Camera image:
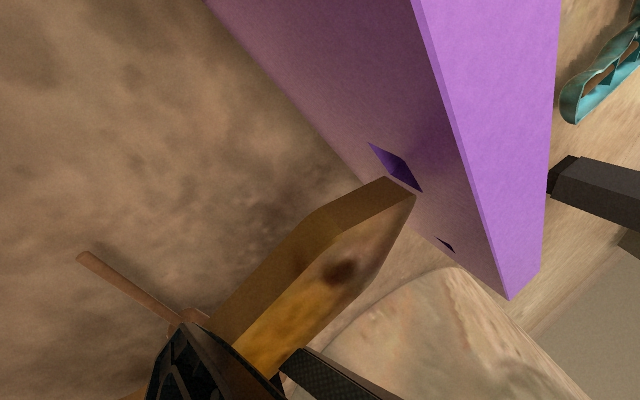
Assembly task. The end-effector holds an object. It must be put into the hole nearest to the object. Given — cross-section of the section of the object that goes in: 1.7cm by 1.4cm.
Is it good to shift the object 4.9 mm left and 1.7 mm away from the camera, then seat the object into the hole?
Yes. It's already straight, so go ahead.
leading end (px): [401, 185]
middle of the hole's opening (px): [395, 168]
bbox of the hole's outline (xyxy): [366, 141, 424, 194]
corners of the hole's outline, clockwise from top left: [366, 141], [403, 159], [424, 194], [390, 174]
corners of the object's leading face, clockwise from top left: [384, 173], [415, 193], [420, 199], [389, 179]
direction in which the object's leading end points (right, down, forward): [0.68, -0.73, -0.08]
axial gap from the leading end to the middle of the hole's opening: 3.4 mm
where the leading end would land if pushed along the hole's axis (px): [409, 177]
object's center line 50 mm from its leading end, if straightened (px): [291, 305]
